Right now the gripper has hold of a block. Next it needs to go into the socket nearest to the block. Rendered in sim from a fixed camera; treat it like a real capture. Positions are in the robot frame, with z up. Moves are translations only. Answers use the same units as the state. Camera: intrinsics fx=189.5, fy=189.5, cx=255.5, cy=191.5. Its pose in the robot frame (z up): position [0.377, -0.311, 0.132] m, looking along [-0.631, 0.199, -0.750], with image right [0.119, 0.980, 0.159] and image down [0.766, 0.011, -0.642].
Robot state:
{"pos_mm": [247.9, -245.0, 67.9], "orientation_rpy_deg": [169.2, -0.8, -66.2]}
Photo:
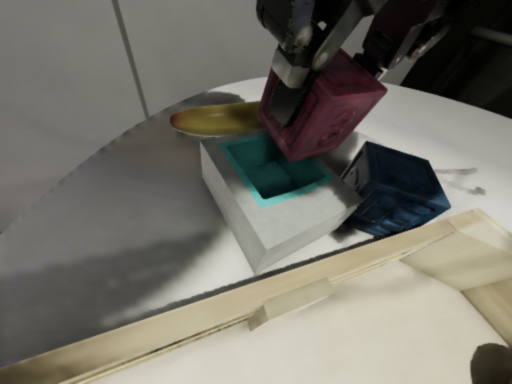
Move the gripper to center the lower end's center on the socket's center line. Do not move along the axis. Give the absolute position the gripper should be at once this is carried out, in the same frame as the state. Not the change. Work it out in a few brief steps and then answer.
Now at [247.9, -245.0, 67.9]
Move by [26.6, -21.0, 0.0]
x: 247.9 + 26.6 = 274.5
y: -245.0 - 21.0 = -266.0
z: 67.9 + 0.0 = 67.9
Answer: [274.5, -266.0, 67.9]
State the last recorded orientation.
[169.2, -0.8, -66.2]
